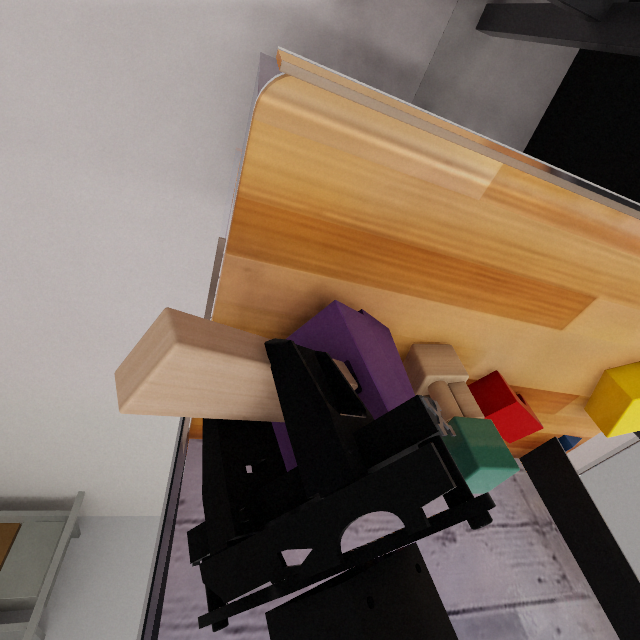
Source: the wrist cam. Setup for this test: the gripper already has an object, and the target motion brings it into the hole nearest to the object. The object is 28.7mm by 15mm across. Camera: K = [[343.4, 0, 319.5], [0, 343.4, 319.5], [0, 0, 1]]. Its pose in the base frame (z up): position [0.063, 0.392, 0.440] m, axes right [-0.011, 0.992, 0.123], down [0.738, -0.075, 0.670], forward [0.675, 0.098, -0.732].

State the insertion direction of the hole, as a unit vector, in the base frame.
[0.70, 0.64, -0.31]
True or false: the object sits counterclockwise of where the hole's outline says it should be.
True.
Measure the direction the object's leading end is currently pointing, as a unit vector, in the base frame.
[0.70, 0.64, -0.31]
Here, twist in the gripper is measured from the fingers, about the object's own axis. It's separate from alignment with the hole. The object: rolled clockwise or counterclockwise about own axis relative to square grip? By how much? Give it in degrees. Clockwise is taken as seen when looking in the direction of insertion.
counterclockwise, 8°
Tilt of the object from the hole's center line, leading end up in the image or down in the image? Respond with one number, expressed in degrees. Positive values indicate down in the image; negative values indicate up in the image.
0
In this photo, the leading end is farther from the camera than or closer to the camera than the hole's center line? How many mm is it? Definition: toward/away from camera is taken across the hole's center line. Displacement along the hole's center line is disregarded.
closer, 0.3 mm
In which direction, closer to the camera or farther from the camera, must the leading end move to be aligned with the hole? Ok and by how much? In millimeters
farther, 0.3 mm
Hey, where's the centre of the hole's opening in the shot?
(330, 391)
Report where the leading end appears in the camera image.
(330, 392)
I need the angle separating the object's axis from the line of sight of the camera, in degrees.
35°
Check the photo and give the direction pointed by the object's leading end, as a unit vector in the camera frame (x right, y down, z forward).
[0.59, 0.26, 0.76]
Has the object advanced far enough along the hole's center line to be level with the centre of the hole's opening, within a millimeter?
yes
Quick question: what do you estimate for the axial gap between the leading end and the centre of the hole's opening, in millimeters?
0.6 mm
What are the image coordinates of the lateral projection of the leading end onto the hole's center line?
(329, 391)
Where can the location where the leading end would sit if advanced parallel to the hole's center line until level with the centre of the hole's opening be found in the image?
(330, 393)
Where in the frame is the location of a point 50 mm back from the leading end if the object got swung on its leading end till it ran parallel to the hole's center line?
(249, 379)
